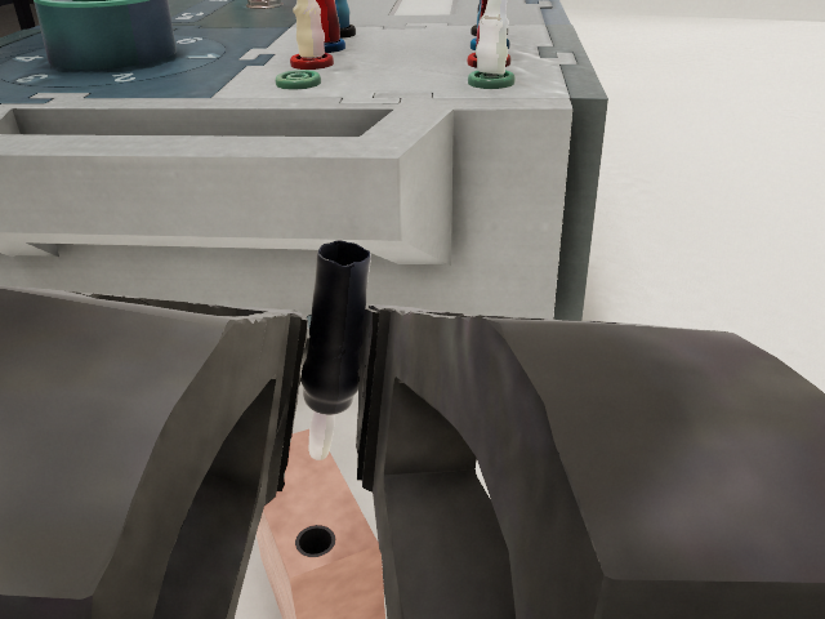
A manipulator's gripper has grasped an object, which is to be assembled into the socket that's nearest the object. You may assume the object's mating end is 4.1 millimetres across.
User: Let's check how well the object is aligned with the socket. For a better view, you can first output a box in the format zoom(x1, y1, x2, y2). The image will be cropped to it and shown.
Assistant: zoom(170, 290, 470, 590)
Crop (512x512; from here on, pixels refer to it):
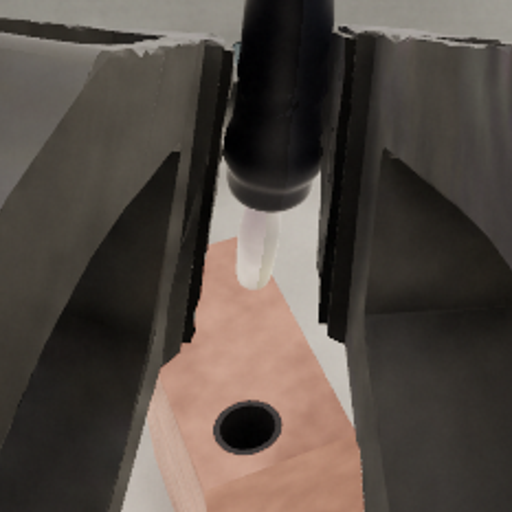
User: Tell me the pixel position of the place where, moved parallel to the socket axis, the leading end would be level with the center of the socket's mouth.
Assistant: [270, 424]
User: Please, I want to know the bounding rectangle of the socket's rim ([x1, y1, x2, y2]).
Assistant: [219, 405, 275, 449]
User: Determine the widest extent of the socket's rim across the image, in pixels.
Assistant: 57 px
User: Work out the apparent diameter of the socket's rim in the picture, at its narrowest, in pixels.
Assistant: 44 px
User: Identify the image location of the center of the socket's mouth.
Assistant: [247, 427]
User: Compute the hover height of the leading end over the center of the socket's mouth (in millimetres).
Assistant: 21.3 mm
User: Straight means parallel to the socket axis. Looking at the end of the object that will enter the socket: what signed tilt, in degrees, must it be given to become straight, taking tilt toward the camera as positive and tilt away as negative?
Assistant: 10°
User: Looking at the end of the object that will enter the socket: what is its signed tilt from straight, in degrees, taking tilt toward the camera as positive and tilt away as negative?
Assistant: -10°
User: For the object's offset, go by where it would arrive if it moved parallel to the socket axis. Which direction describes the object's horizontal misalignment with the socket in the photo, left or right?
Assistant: Right
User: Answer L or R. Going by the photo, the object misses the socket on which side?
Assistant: R
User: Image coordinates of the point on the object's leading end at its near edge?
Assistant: [254, 294]
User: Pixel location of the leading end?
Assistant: [253, 280]
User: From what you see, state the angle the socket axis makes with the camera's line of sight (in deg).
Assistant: 42 deg
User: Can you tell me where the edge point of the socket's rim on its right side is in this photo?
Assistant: [275, 422]
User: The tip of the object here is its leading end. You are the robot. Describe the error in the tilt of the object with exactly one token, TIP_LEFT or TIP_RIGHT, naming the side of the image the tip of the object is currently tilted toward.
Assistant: TIP_LEFT
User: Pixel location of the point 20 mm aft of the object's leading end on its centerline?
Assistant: [267, 141]
